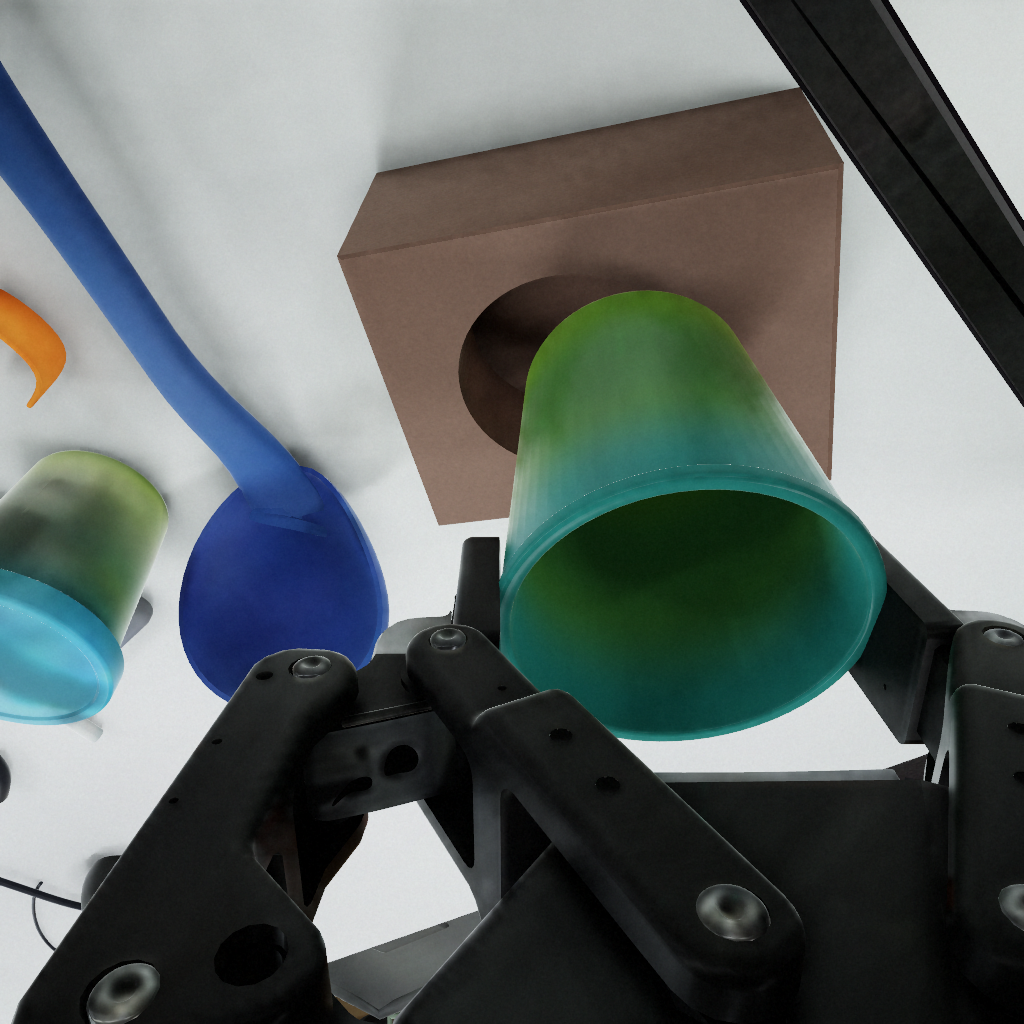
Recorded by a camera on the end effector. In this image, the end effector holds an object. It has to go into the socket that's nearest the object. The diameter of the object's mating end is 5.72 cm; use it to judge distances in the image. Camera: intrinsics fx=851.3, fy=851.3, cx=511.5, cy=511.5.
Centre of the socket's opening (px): (571, 379)
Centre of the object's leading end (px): (634, 387)
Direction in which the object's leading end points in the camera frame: [-0.01, -0.65, 0.76]
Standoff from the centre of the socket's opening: 12.5 mm
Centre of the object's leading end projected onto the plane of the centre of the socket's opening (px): (632, 359)
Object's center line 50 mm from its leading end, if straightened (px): (644, 533)
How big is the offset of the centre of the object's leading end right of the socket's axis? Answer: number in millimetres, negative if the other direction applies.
15.4
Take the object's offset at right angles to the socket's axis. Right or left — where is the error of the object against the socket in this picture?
Right
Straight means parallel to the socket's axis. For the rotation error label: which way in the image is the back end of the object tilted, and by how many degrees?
Right, 4.6°
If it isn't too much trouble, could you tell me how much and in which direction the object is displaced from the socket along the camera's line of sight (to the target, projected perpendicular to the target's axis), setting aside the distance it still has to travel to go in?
5.4 mm toward the camera
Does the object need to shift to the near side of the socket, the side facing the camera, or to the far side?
far
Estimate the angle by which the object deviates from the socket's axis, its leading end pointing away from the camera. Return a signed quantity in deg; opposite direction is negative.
1.7
